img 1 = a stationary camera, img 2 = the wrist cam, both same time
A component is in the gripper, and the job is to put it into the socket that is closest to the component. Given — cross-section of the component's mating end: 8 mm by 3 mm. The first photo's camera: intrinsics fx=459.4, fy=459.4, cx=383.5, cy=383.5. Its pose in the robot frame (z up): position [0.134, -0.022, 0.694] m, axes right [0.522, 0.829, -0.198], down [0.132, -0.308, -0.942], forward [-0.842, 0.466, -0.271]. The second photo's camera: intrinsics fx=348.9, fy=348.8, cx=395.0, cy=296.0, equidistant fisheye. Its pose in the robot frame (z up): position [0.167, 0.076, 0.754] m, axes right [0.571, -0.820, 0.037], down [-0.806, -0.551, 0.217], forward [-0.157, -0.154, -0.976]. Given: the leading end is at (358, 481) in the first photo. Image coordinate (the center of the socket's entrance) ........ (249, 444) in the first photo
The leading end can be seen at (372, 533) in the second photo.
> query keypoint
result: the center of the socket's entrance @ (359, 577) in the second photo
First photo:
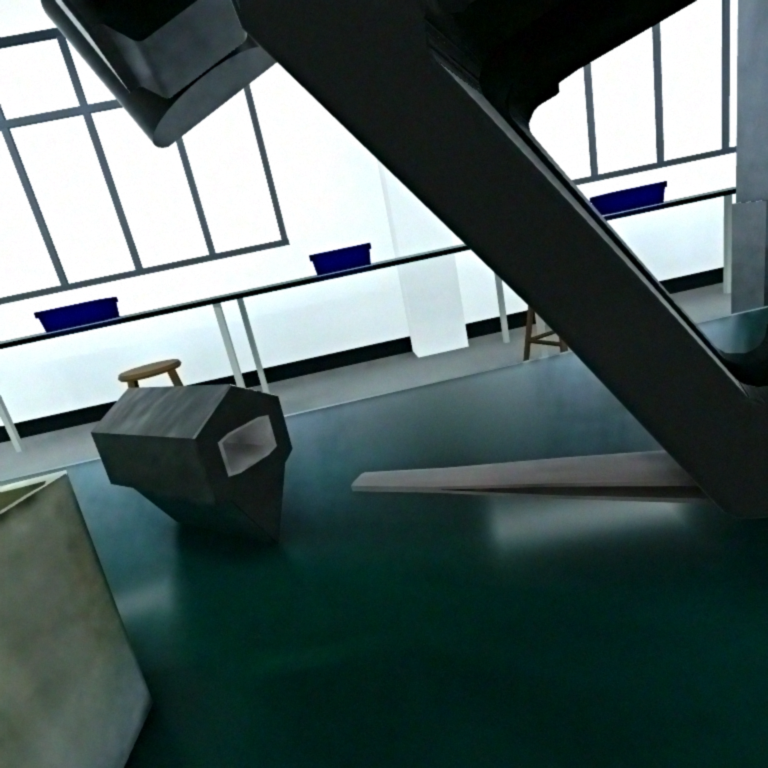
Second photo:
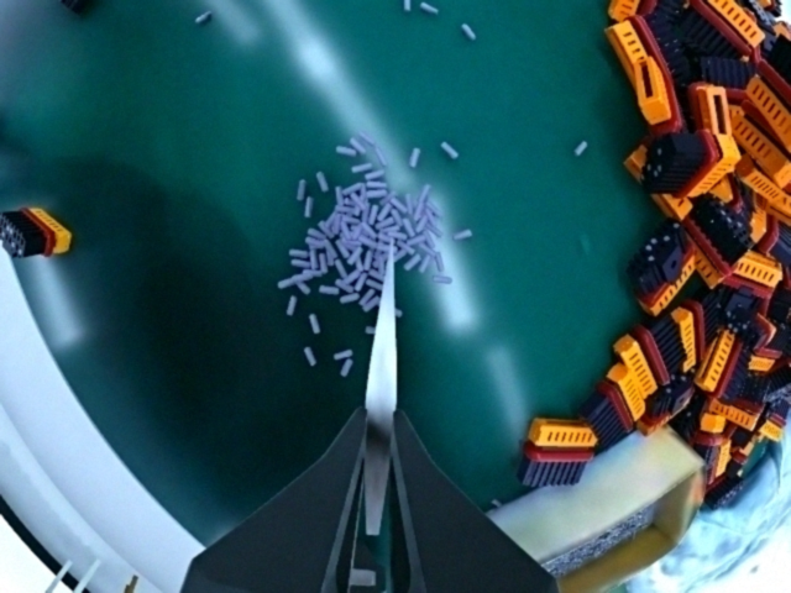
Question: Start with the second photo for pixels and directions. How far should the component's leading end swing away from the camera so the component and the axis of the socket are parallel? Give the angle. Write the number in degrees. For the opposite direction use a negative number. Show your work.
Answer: Leading end at (372, 533)
50 mm back along its center line: (377, 454)
If it were straight, that would be at (385, 447)
The difference has a component of 7.7 px toward the camera
At about 1.71 px/mm, that's 7.7 / 1.71 = 4.5 mm
Its rear end leans asin(4.5 / 50) = 5° that way, so its leading end points away from the camera
Final answer: -5

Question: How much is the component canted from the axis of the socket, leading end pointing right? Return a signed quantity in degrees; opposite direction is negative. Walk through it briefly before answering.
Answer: Leading end at (372, 533)
50 mm back along its center line: (377, 454)
If it were straight, that would be at (385, 447)
The difference has a component of 7.3 px left
At about 2.9 px/mm, that's 7.3 / 2.9 = 2.5 mm
Its rear end leans asin(2.5 / 50) = 3° that way, so its leading end points right
Final answer: 3

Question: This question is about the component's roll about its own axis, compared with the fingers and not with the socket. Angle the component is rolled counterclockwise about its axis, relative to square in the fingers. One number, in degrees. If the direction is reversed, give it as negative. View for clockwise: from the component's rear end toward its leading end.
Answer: 1

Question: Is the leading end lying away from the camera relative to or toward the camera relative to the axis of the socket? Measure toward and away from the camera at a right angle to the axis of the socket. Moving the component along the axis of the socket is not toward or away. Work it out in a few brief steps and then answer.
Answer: The second photo: leading end at (372, 533), socket at (359, 577)
The first photo: leading end at (358, 481), socket at (249, 444)
Let g be the gap along the axis, d the offset away from the second photo's camera, and s the offset to the right in the second photo
s ≈ 3.2 mm
In the second photo it looks 20.7 mm out along the axis: 0.52 g + 0.85 d - 0.01 s = 20.7
In the first photo it looks 5.6 mm across the axis (down is positive): 0.91 d + 0.41 s = 5.6
Solving: g = 32.2 mm, d = 4.7 mm
Final answer: away
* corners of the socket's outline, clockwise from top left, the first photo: (221, 440), (265, 416), (274, 448), (232, 475)
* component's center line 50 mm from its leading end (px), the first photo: (664, 475)
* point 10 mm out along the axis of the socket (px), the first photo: (280, 446)
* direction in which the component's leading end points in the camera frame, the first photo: [-0.85, 0.12, 0.51]
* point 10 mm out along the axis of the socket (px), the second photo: (360, 566)
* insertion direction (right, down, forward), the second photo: [-0.13, 0.97, 0.21]
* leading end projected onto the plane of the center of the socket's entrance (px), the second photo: (366, 570)
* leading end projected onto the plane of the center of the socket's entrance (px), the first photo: (243, 469)
